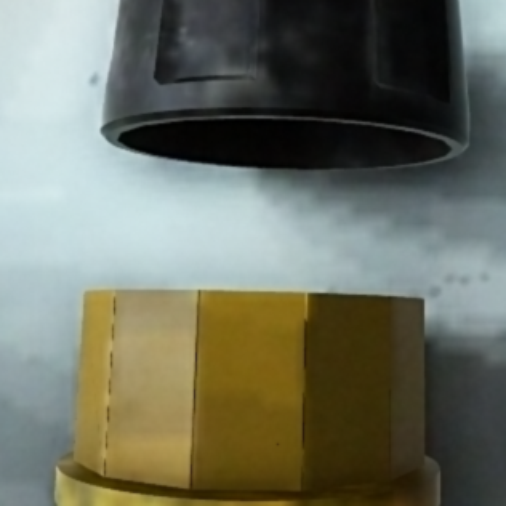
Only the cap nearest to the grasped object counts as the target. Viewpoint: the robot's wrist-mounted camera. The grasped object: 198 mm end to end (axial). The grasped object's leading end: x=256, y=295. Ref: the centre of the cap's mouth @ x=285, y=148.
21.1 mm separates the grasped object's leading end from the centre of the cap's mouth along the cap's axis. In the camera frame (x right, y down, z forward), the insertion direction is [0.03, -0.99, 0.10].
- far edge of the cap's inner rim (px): x=282, y=168
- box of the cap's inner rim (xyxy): [121, 118, 451, 168]
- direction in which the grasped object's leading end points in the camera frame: [0.02, -0.99, 0.16]
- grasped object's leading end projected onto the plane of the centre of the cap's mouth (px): x=261, y=144
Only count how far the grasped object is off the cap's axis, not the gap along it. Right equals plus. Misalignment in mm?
-3.4 mm
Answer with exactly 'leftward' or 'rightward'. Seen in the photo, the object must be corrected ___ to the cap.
rightward
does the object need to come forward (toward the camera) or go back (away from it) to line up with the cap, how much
back, 2.6 mm
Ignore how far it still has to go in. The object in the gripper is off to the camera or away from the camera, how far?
To the camera, 2.6 mm.
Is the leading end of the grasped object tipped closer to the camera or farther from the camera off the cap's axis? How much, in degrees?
farther, 3.4°
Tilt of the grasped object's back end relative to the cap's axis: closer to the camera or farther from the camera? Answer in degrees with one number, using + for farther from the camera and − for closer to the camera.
-3.4
